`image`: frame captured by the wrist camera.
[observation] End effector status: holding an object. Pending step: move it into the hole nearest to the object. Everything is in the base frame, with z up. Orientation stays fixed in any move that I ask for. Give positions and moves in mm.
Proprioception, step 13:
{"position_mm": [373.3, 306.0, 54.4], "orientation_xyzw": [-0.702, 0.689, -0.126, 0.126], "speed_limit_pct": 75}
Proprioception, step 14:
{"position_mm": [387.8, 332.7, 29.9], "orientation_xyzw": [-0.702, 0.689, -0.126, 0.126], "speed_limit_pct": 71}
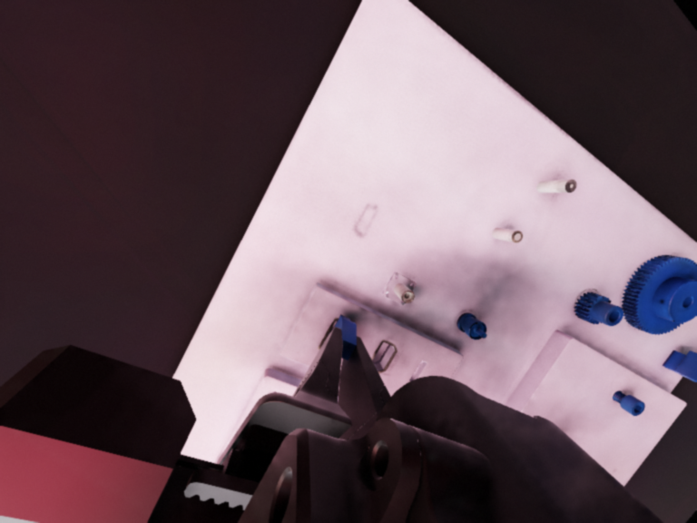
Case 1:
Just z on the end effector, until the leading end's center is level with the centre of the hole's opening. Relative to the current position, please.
[0.0, 0.0, -0.8]
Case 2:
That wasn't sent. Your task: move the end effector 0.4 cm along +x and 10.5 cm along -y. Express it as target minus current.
[4.0, -105.0, 0.0]
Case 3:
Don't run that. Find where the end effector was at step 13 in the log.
[373.3, 306.0, 54.4]
